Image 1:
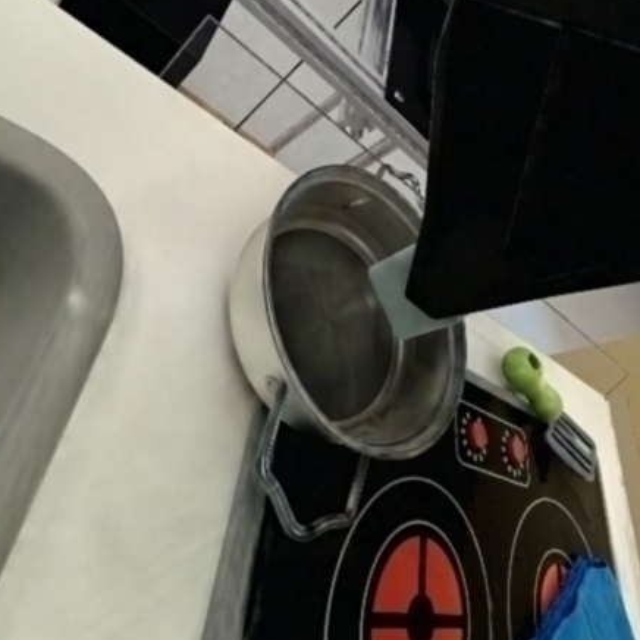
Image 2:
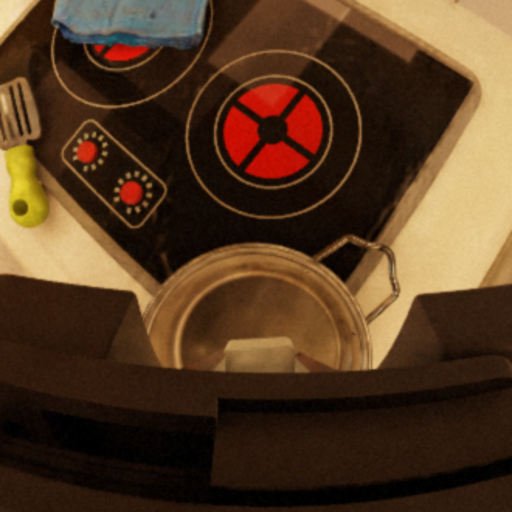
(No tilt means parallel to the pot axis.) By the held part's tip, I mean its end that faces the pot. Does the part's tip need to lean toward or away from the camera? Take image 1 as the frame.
It needs to lean toward the camera.
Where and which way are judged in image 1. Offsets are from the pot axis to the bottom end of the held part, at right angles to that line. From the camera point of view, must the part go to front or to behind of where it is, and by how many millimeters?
To behind, 6.6 mm
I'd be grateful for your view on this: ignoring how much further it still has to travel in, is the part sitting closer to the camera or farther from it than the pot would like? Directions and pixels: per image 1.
closer
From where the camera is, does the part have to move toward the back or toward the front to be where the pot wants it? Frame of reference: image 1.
back
